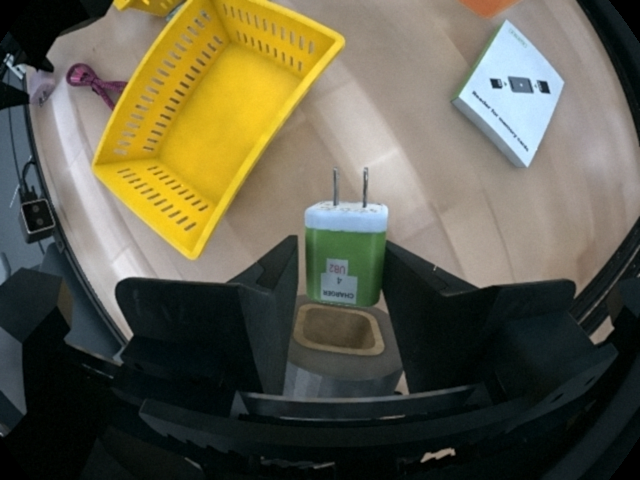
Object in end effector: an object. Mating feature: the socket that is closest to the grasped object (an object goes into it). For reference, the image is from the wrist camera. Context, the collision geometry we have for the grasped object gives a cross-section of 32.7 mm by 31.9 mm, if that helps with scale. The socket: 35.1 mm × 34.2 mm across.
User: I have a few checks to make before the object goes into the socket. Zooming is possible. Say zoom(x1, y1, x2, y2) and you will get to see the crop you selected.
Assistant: zoom(180, 140, 490, 450)
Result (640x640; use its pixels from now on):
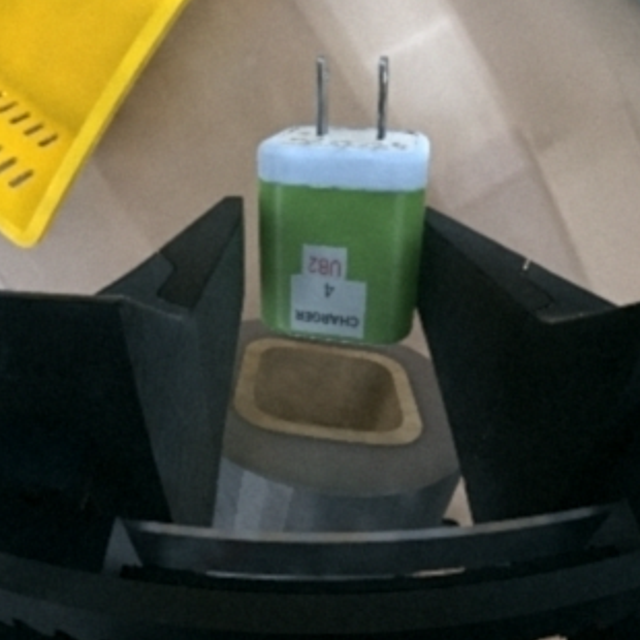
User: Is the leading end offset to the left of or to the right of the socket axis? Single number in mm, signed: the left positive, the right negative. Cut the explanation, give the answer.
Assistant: +0.7
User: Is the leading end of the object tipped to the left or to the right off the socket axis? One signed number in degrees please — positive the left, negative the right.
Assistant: -8
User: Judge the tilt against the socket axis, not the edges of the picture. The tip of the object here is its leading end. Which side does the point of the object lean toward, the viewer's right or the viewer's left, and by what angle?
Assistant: The viewer's right, 8°
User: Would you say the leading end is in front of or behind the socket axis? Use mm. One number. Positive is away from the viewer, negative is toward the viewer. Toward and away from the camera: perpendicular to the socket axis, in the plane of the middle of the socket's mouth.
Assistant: -0.4
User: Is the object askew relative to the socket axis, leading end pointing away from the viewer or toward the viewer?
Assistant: away
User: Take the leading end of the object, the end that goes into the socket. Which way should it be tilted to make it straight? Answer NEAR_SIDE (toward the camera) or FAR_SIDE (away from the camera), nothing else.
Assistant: NEAR_SIDE
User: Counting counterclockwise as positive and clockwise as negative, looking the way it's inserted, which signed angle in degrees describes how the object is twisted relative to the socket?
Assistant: -13°
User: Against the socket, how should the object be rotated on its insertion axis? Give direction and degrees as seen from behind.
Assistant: Anticlockwise 13°
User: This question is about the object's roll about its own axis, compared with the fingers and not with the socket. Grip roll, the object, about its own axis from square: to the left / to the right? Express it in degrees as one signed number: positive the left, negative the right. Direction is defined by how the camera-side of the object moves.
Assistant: +14
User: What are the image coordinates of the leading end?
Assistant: (342, 310)
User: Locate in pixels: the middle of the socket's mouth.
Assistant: (328, 385)
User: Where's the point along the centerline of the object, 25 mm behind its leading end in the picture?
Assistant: (347, 204)
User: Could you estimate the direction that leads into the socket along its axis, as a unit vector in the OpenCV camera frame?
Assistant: [-0.16, 0.96, 0.23]
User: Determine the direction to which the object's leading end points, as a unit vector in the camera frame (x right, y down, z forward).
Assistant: [0.00, 0.96, 0.28]
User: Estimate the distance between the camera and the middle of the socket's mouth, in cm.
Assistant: 13.2 cm
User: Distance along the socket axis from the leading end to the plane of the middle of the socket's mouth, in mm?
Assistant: 20.6 mm
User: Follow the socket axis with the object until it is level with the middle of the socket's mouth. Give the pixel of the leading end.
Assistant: (325, 386)
